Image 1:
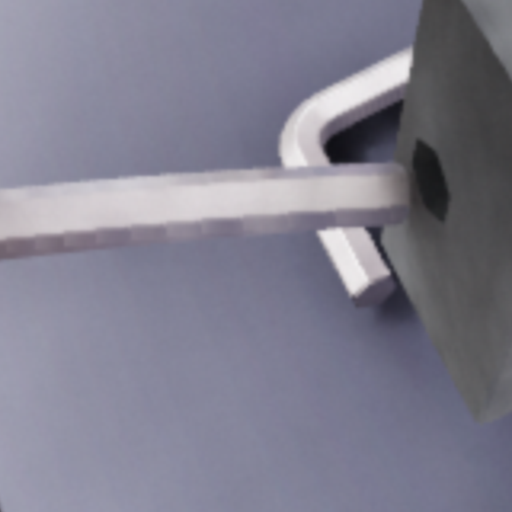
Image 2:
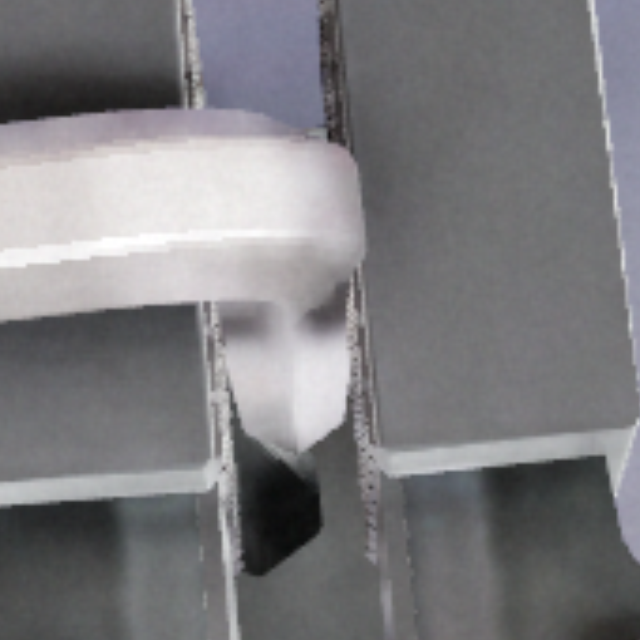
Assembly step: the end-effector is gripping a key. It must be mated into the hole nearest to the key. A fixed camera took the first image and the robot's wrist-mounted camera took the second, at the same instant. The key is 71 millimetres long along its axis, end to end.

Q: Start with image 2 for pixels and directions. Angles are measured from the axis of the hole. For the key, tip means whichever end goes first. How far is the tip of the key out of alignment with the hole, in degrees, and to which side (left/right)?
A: 11.4 degrees, left

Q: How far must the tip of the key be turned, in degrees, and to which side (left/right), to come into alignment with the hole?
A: 11.4 degrees, right

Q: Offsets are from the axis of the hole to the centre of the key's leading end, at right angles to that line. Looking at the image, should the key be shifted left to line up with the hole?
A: Yes

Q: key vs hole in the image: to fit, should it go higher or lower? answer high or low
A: low

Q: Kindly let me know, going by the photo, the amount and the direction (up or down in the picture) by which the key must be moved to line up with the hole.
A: Down, 4.7 mm

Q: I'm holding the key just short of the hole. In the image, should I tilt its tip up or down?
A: Down
